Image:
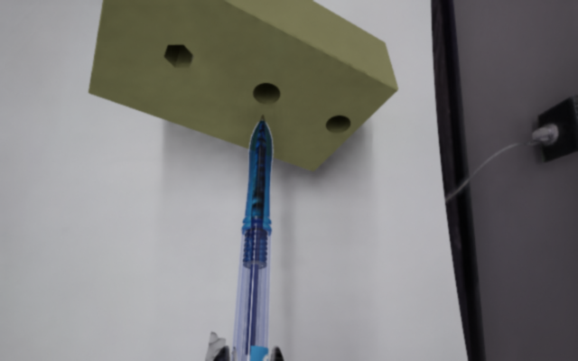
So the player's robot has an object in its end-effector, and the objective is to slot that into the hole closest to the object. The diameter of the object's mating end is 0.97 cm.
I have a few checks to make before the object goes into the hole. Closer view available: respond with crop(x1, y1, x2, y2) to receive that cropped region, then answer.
crop(190, 40, 330, 180)
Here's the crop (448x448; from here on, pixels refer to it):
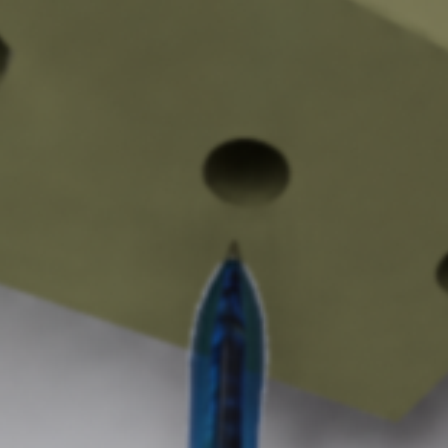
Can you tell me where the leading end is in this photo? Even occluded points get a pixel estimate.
(234, 240)
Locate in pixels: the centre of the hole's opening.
(246, 173)
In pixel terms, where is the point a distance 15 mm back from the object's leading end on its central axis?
(229, 325)
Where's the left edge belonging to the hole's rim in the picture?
(202, 171)
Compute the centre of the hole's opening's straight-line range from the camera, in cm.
17.3 cm
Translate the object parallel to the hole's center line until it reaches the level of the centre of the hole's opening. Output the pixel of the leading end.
(238, 154)
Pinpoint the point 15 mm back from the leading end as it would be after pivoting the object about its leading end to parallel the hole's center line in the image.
(230, 323)
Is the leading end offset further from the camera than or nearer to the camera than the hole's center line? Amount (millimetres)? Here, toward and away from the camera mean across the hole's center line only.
Nearer, 4 mm
